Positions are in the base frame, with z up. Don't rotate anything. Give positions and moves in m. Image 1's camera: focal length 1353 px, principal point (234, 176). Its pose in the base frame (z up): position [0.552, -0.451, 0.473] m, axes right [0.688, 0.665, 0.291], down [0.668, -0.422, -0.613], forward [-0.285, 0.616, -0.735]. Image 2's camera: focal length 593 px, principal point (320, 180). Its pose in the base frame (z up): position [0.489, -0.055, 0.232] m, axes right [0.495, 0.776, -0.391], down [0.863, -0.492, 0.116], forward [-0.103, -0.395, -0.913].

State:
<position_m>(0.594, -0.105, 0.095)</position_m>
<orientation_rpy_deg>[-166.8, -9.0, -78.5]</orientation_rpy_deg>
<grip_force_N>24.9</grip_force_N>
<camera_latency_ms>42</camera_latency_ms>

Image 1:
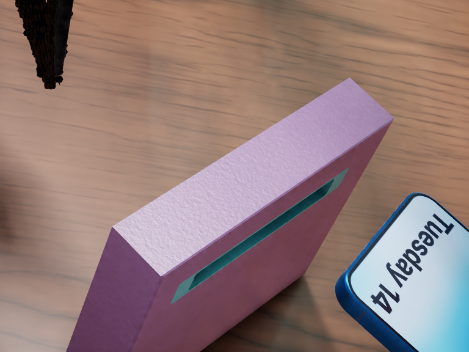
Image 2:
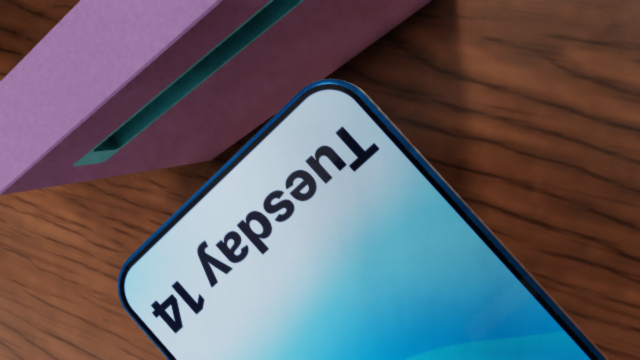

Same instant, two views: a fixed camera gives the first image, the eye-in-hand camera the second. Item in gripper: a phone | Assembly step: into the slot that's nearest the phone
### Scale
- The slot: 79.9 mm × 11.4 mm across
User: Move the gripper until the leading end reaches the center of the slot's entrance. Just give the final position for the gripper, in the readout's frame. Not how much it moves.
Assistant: (0.560, -0.115, 0.065)
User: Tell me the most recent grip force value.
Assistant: 24.9 N
